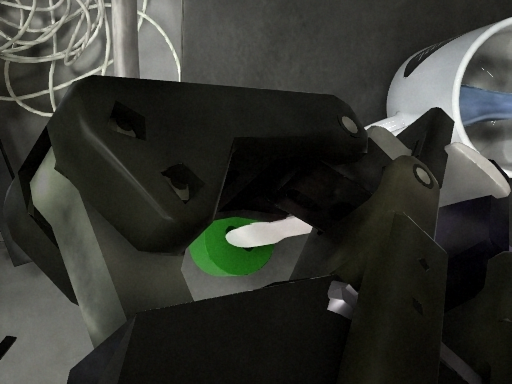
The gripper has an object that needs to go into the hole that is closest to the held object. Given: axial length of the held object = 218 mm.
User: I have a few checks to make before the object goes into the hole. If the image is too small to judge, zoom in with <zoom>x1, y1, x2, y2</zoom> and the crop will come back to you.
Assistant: <zoom>190, 200, 290, 300</zoom>
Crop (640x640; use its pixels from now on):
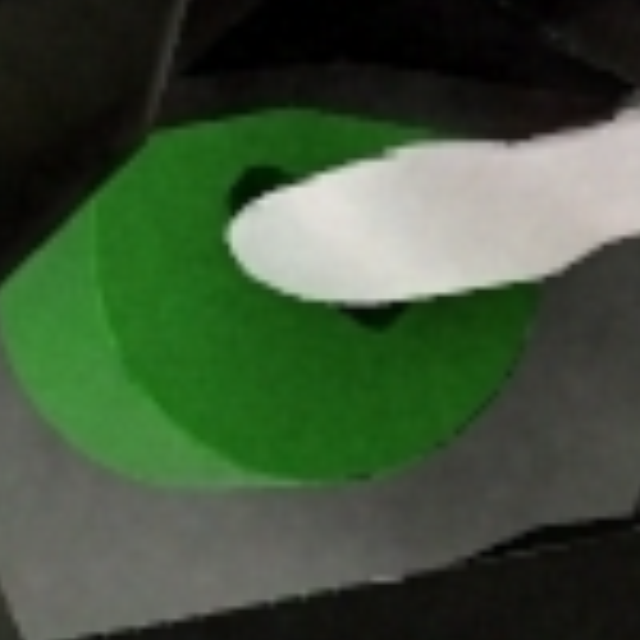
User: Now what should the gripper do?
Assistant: Shift the object 7.5 mm farther from the camera. Then push it straight in.
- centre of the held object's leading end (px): (254, 265)
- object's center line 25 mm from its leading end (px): (332, 243)
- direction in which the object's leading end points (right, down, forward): [-0.31, 0.16, 0.94]
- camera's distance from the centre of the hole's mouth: 33.6 cm
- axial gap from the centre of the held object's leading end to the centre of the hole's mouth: 2.2 mm
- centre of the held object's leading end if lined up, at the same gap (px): (328, 242)
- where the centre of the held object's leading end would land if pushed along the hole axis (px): (248, 267)
